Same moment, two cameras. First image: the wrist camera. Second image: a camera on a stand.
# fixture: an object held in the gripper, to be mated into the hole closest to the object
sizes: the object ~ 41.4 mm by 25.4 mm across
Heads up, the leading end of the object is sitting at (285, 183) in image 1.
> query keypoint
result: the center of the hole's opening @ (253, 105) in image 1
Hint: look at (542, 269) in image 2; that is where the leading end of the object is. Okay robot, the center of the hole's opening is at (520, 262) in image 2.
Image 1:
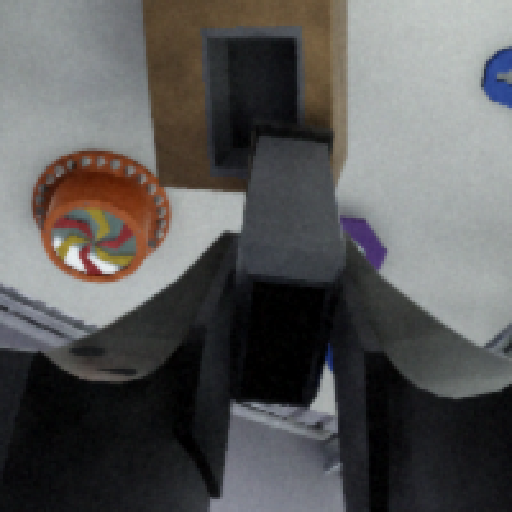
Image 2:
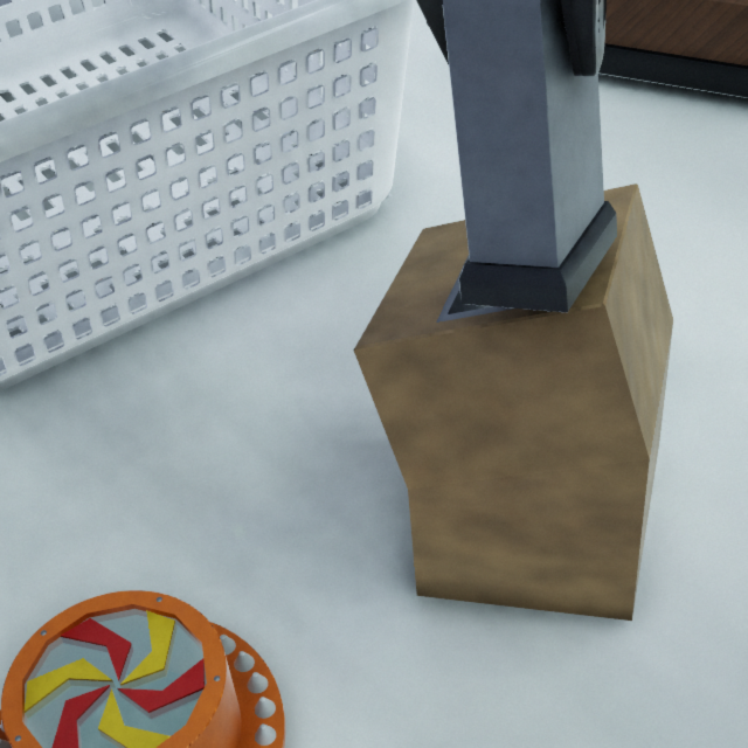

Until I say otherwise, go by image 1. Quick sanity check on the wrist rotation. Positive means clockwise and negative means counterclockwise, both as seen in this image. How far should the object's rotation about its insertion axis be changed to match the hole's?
-8.5°
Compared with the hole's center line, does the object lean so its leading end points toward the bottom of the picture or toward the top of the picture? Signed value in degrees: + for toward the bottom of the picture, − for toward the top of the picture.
+1.1
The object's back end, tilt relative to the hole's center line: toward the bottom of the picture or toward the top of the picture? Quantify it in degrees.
Up, 1.1°
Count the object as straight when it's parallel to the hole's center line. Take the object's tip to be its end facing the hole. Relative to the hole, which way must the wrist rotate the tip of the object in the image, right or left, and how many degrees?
Right, 11.6 degrees
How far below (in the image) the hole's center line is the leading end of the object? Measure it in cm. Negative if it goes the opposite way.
+2.39
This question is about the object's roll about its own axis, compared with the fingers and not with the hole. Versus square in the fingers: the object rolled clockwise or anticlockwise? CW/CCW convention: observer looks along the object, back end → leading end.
Clockwise
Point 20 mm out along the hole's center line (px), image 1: (236, 122)
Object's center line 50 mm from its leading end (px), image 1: (283, 255)
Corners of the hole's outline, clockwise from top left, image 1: (207, 37), (296, 37), (298, 172), (215, 167)
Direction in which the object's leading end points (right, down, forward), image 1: [0.02, -0.32, 0.95]
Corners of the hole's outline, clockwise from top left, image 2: (484, 235), (589, 214), (563, 293), (447, 314)
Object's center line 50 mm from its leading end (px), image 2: (526, 63)
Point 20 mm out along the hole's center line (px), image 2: (499, 193)
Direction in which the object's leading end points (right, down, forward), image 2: [0.13, 0.86, 0.49]
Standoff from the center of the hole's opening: 0.79 cm
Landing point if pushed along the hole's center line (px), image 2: (550, 298)
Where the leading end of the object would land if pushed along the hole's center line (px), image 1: (290, 175)
